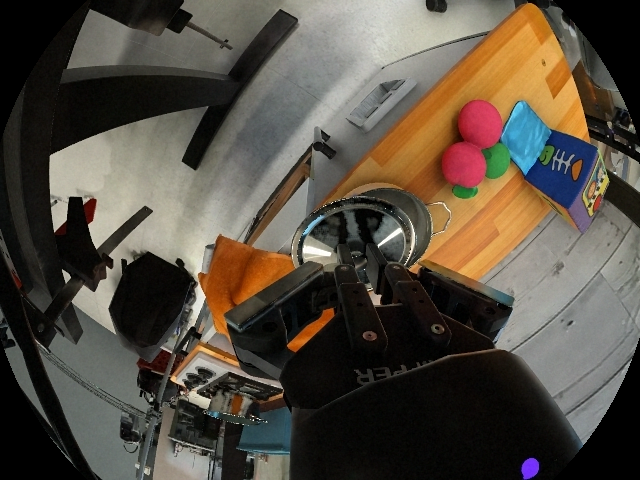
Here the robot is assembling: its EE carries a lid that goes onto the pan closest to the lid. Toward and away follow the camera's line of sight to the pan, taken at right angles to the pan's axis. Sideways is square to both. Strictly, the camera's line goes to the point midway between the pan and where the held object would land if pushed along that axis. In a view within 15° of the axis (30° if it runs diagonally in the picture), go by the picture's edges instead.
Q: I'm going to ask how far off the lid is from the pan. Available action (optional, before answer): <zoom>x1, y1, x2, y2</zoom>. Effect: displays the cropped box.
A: <zoom>220, 110, 510, 400</zoom>
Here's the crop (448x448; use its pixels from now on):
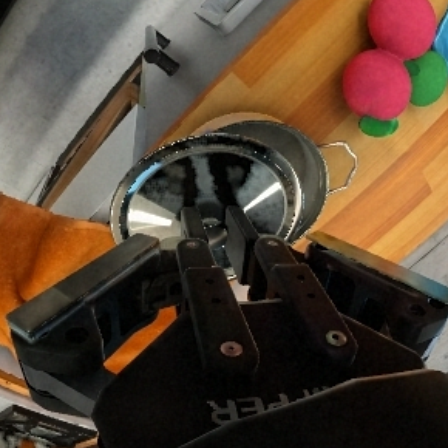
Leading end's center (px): (208,220)
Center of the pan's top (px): (249,201)
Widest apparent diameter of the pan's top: 171 px
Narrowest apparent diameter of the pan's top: 138 px
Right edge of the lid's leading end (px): (301,191)
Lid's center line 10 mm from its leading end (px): (211,233)
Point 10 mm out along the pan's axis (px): (253,212)
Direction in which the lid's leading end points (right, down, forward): [-0.01, -0.61, 0.79]
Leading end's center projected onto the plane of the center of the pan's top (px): (203,196)
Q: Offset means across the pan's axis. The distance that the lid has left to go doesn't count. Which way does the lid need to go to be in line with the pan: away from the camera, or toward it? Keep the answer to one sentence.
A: It needs to go away from the camera.
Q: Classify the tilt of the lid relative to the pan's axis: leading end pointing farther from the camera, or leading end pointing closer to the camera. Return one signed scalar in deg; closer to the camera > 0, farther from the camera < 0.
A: 3
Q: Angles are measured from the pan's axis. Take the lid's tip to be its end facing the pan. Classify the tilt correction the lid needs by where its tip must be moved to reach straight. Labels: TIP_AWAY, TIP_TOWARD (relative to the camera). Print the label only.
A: TIP_AWAY
